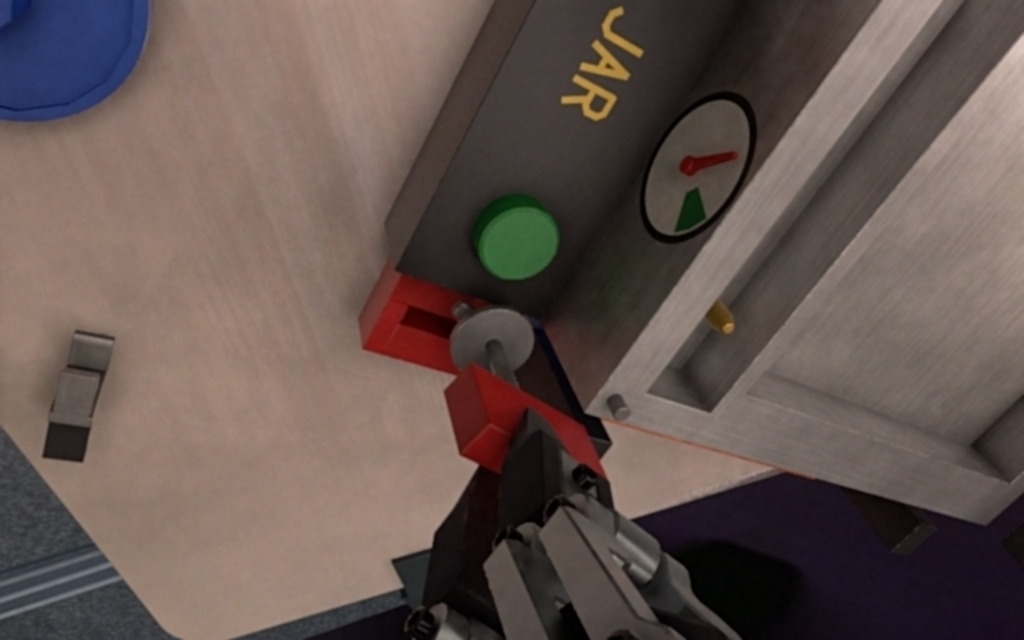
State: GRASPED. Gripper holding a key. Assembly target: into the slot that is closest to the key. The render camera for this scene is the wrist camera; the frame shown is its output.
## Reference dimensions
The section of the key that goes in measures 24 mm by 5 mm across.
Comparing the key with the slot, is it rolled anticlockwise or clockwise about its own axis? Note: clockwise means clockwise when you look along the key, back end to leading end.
Clockwise

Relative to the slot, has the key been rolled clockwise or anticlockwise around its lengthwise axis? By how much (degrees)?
Clockwise, 13 degrees

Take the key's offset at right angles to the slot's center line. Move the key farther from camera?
Yes

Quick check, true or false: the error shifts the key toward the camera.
True

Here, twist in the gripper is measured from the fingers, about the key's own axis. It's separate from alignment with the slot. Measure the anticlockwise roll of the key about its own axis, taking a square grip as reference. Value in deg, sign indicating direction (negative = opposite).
0
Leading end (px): [483, 318]
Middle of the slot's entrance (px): [440, 326]
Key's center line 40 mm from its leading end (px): [512, 399]
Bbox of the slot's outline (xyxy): [399, 305, 480, 345]
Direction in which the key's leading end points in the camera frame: [-0.24, -0.56, 0.79]
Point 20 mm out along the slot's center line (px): [451, 362]
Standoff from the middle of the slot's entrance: 14.5 mm
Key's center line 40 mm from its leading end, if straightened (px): [513, 399]
